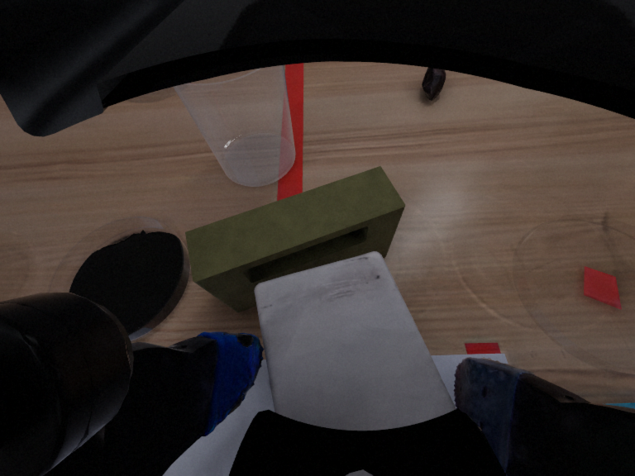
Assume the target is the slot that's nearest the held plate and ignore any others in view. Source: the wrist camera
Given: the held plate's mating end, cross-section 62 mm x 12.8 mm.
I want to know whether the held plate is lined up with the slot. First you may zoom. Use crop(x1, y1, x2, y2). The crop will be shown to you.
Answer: crop(80, 126, 430, 476)
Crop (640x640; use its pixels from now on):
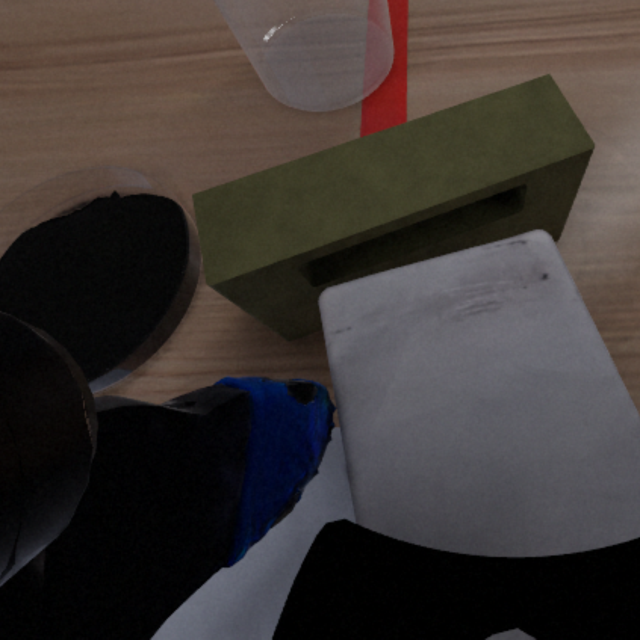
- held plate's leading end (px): (435, 265)
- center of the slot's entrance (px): (417, 236)
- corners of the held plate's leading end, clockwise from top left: (317, 285), (546, 223), (539, 247), (328, 305)
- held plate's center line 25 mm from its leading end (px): (464, 354)
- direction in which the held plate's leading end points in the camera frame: [-0.27, -0.79, 0.55]
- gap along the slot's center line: 12 mm
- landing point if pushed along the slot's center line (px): (420, 227)
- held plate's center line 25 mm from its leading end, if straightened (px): (471, 354)

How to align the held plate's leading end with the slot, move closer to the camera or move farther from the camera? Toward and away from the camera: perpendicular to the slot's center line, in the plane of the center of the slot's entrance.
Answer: farther

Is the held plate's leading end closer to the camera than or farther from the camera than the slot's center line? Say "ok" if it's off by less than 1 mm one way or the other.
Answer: closer

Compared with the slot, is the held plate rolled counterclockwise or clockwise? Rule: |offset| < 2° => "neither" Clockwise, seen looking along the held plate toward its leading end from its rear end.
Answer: clockwise

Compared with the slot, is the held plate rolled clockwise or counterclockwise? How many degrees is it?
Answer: 3° clockwise

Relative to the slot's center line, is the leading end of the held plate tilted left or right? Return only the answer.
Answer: right

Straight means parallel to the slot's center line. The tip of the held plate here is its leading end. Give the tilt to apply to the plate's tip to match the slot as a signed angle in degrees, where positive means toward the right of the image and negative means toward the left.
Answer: -3°

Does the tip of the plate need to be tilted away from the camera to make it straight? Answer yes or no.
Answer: no
